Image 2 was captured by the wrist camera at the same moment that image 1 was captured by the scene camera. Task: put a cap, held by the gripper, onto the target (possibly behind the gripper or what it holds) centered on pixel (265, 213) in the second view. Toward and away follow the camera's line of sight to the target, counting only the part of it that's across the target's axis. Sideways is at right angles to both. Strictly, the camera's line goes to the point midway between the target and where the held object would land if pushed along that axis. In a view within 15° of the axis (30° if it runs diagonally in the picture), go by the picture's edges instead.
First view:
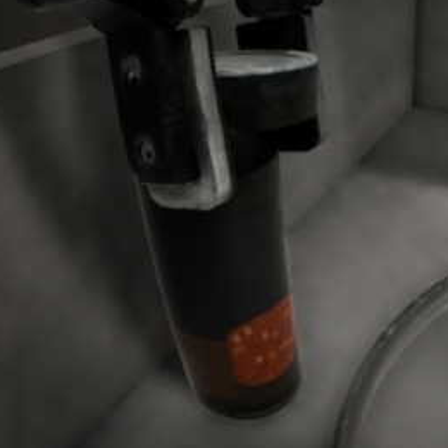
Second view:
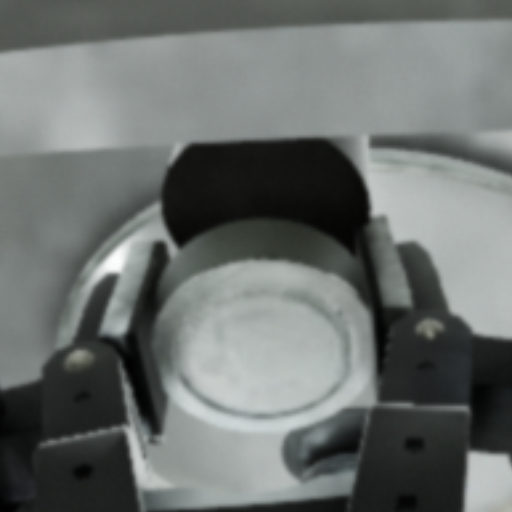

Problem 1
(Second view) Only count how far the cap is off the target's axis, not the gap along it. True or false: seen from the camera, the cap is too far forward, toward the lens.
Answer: False

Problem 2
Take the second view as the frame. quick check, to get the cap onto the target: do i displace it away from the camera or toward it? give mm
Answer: toward the camera, 12.9 mm

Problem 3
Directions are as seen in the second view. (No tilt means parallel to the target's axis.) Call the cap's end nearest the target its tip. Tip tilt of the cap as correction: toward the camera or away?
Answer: As correction, the tip should be tilted 6° toward the camera.

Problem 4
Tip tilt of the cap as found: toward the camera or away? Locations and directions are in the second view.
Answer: As found, the tip is tilted 6° away from the camera.

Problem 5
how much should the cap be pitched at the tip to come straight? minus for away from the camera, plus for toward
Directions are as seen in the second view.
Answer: +6°

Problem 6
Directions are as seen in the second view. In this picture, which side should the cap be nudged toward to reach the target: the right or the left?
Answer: It should be nudged toward the left.

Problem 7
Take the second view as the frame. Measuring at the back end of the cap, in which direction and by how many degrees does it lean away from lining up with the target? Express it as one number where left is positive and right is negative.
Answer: -6°
